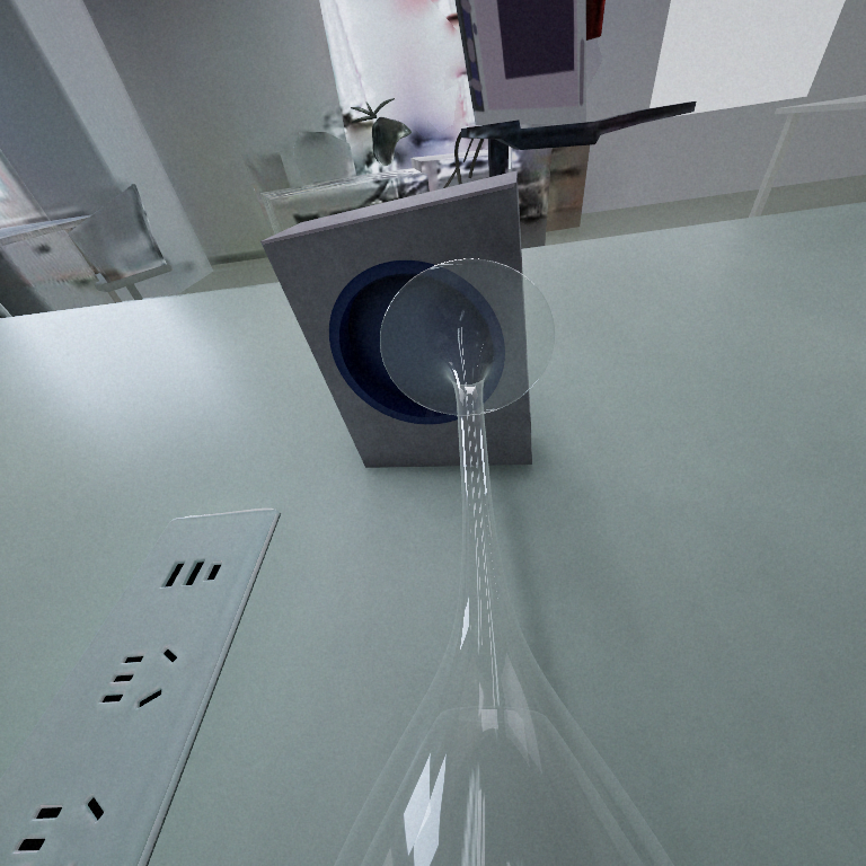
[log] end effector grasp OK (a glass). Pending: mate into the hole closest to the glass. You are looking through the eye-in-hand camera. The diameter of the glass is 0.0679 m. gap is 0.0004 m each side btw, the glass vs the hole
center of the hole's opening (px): (414, 355)
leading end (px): (465, 347)
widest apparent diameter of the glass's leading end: 174 px
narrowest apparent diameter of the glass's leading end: 153 px
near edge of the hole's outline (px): (437, 279)
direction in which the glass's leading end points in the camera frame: [0.03, -0.70, 0.71]
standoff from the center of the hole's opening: 7 mm
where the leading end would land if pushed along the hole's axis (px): (467, 339)
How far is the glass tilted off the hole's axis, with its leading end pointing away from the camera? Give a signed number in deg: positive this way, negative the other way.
-1
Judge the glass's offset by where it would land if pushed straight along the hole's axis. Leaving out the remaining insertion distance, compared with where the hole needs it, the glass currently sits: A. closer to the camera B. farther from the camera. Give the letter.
A
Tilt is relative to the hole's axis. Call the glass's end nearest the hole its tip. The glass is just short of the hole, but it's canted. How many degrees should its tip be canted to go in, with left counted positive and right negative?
-9°
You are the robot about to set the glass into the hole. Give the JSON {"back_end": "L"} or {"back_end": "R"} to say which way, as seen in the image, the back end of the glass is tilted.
{"back_end": "R"}
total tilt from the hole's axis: 9°
